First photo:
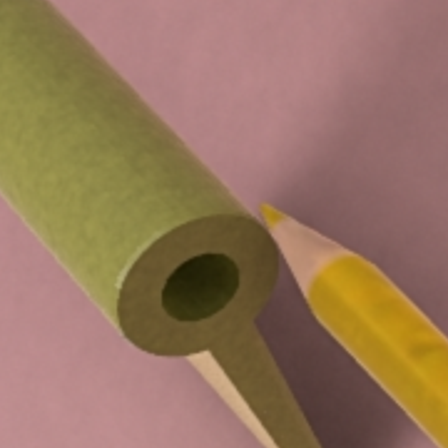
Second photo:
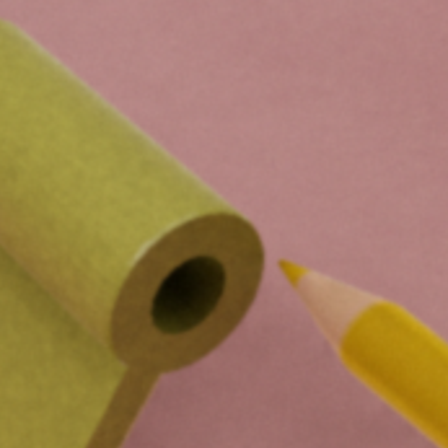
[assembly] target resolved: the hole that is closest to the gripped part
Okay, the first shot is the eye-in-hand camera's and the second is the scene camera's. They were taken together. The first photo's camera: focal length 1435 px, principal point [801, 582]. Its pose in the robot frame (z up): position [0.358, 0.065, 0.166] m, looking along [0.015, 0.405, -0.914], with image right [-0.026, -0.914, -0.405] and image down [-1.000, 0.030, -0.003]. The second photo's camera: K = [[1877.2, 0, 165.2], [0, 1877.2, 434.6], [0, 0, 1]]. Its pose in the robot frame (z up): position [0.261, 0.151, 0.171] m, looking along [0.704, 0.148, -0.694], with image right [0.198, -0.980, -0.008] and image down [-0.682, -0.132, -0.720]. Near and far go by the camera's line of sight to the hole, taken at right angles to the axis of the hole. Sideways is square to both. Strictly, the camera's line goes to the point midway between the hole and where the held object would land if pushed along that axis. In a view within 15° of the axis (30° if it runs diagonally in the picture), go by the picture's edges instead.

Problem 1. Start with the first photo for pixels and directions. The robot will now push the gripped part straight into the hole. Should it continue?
Not yet. Shift the gripped part 9.8 mm left and 3.6 mm away from the camera. Then push it straight in.
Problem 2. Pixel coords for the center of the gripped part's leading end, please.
[262, 206]
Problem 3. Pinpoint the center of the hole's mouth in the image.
[201, 287]
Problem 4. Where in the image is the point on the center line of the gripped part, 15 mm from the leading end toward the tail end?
[352, 298]
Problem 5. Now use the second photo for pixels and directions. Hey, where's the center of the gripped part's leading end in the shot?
[281, 262]
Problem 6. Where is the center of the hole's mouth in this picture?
[188, 295]
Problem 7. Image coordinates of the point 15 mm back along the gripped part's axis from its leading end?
[384, 346]
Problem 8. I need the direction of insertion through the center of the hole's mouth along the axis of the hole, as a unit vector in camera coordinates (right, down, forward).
[-0.57, -0.57, 0.59]
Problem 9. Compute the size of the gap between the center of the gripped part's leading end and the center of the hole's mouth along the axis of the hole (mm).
0.3
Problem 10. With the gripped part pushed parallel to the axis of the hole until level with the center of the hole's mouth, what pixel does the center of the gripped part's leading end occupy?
[278, 260]
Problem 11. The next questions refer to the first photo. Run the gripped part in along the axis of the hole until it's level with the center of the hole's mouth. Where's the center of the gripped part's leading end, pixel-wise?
[260, 204]
